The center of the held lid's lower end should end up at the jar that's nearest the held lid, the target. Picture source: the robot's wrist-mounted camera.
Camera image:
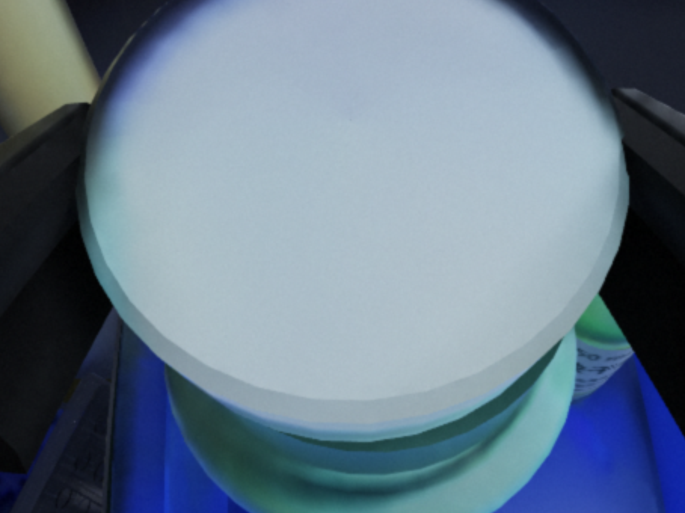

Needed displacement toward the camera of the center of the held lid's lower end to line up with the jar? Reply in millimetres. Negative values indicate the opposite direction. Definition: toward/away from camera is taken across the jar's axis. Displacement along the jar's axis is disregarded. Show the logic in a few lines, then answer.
Leading end at [353, 198], jar at [372, 241]
Gap along the axis ≈ 5.6 mm
Pushed straight on, it lands at [354, 219]
Its miss has a component of 22.3 px away from the camera
Scale that way ≈ 5.93 px/mm
Offset = 22.3 / 5.93 = 3.8 mm
Answer: 3.8
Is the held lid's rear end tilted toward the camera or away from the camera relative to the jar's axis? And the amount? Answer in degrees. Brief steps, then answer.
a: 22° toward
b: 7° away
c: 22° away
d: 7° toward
Leading end at [353, 198]
10 mm back along its center line: [352, 162]
If it were straight, that would be at [351, 154]
The difference has a component of 7.7 px toward the camera
At about 6.32 px/mm, that's 7.7 / 6.32 = 1.2 mm
Its rear end leans asin(1.2 / 10) = 7° that way, so its leading end points away from the camera
Answer: d
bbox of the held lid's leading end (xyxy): [122, 19, 586, 440]
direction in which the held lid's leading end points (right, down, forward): [-0.03, 0.42, 0.91]
